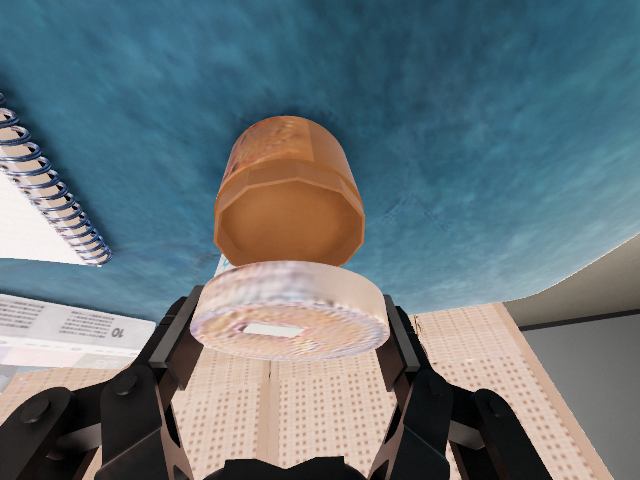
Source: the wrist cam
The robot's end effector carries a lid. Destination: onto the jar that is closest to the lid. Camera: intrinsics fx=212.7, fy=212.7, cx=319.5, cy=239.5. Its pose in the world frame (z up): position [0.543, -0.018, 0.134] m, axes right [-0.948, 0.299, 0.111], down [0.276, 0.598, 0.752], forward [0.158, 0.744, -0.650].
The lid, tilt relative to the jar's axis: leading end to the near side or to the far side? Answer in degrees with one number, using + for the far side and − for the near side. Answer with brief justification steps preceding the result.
If it were straight, the lid would be seen about 67° from end-on
It's seen about 68° from end-on
Its tail end leans 68 - 67 = 1° to the far side, so its leading end points to the near side
Answer: -1
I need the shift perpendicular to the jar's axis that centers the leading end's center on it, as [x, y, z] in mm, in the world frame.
[-6.0, -15.0, 0.0]
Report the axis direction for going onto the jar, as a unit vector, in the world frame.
[0.00, 0.00, -1.00]
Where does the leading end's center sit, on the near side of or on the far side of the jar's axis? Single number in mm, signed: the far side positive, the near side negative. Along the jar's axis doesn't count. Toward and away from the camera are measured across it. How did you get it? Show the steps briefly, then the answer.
Leading end at [295, 309], jar at [293, 242]
Gap along the axis ≈ 28.8 mm
Pushed straight on, it lands at [293, 260]
Its miss has a component of 18.2 px to the far side
Scale that way ≈ 1.13 px/mm
Offset = 18.2 / 1.13 = 16.1 mm
Answer: 16.1
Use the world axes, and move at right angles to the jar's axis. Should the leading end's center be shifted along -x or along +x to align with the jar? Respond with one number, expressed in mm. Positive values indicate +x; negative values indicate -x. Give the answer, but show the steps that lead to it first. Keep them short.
Move right ≈ 0.1 mm, along [-0.93, 0.37, 0.00]
Move to the far side ≈ -16.1 mm, along [0.37, 0.93, 0.00]
x: 0.1 × -0.93 + -16.1 × 0.37 = -6.1 mm
Answer: -6.1
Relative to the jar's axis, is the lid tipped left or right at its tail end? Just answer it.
left
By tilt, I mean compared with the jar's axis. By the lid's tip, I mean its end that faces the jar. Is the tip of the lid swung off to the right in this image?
Yes.
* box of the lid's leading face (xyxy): [202, 259, 384, 335]
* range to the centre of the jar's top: 11.1 cm
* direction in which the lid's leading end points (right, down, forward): [-0.01, -0.76, 0.65]
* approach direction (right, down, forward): [-0.11, -0.75, 0.65]
